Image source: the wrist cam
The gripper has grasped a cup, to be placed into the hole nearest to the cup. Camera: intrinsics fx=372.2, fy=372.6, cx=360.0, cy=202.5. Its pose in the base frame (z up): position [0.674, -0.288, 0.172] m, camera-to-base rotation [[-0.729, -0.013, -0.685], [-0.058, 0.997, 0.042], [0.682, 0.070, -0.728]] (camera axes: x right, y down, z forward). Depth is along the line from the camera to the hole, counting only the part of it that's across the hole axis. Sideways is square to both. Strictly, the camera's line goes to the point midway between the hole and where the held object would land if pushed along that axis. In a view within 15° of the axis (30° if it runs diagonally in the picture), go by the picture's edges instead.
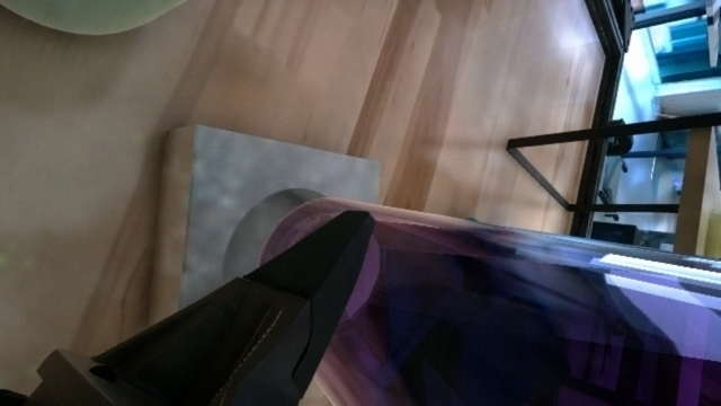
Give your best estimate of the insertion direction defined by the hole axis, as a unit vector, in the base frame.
[0.00, 0.00, -1.00]
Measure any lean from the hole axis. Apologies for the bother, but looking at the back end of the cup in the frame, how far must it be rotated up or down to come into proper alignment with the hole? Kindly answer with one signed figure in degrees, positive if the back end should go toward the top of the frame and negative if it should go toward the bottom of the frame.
+8°
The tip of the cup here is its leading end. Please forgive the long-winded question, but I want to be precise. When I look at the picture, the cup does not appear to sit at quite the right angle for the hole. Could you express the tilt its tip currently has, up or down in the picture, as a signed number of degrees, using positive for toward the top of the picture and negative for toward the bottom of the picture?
+8°
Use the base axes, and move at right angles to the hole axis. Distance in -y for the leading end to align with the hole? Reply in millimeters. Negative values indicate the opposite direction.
0.2
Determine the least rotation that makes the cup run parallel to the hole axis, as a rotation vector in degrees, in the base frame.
[7, -4, 0]
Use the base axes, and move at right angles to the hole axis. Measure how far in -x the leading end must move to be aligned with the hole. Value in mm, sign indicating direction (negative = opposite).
-9.0
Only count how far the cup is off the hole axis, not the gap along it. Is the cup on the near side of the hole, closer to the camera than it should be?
No
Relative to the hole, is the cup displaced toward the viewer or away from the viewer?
Away from the viewer
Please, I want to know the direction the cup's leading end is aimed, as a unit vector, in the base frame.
[-0.07, -0.12, -0.99]
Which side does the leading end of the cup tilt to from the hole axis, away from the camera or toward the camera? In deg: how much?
away, 2°
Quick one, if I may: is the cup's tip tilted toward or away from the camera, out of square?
Away
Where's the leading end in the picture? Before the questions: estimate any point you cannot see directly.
(320, 264)
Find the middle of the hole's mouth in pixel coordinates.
(296, 263)
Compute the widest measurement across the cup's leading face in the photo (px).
142 px
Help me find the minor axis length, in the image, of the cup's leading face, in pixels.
110 px
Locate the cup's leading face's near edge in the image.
(261, 244)
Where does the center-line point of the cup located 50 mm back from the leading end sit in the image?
(397, 310)
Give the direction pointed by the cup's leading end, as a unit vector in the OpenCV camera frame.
[-0.61, -0.19, 0.77]
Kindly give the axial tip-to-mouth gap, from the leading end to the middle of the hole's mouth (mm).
5.7 mm
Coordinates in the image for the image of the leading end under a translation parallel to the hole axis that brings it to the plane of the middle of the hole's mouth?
(313, 262)
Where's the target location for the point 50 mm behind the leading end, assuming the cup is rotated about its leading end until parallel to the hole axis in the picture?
(407, 292)
